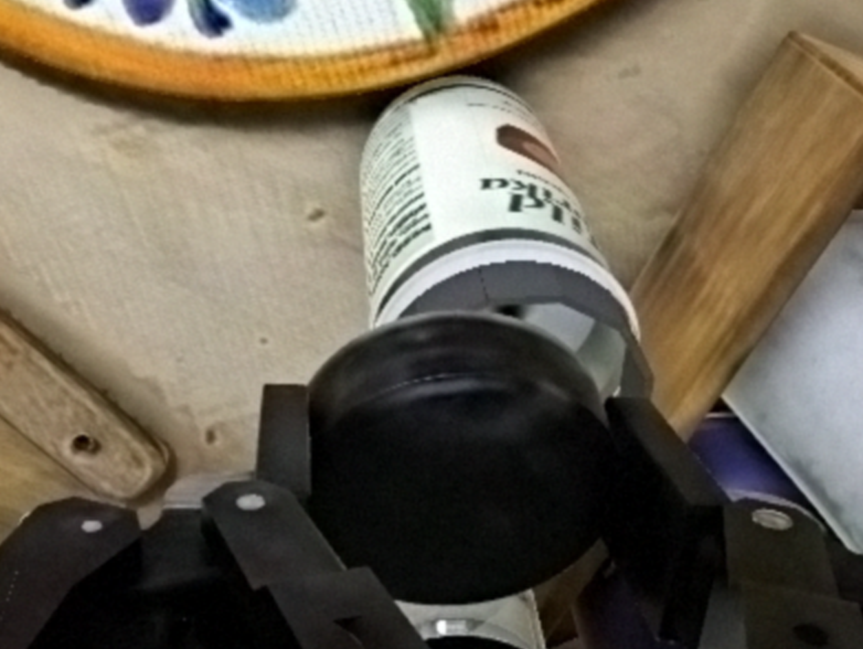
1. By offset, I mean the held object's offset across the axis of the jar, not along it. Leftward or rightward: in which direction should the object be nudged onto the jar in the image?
Rightward
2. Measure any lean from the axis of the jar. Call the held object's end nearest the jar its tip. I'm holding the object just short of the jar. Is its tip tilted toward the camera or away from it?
Toward the camera.
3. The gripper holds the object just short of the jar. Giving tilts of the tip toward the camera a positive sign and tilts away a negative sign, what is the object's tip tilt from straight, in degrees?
+3.7°
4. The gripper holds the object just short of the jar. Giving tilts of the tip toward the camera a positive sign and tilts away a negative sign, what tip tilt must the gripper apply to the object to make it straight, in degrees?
-3.7°
